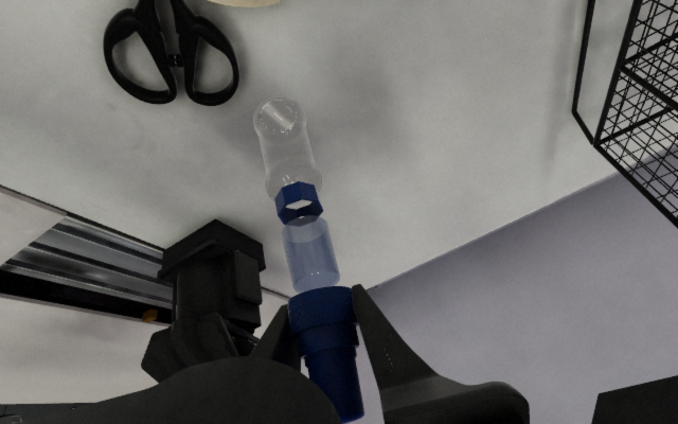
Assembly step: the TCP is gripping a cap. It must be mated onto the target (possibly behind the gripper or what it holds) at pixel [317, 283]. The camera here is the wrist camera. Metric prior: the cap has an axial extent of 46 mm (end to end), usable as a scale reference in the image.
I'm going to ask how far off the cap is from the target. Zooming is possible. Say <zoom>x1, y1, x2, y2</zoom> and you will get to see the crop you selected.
<zoom>200, 194, 430, 424</zoom>
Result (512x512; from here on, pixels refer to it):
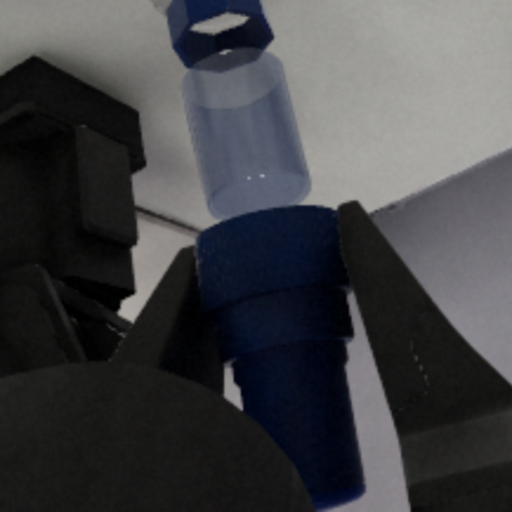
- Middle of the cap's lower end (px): (268, 229)
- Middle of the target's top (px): (260, 200)
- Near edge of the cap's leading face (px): (263, 207)
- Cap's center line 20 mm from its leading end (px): (286, 341)
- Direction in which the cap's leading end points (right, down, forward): [-0.19, -0.85, 0.49]
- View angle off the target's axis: 65°
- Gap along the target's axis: 6 mm
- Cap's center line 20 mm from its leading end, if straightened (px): (293, 336)
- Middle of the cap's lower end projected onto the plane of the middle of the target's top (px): (262, 203)

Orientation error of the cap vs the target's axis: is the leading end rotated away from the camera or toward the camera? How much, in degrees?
7° toward

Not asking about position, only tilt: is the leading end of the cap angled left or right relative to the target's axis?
Right

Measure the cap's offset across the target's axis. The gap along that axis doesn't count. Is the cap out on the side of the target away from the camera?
Yes
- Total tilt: 8°
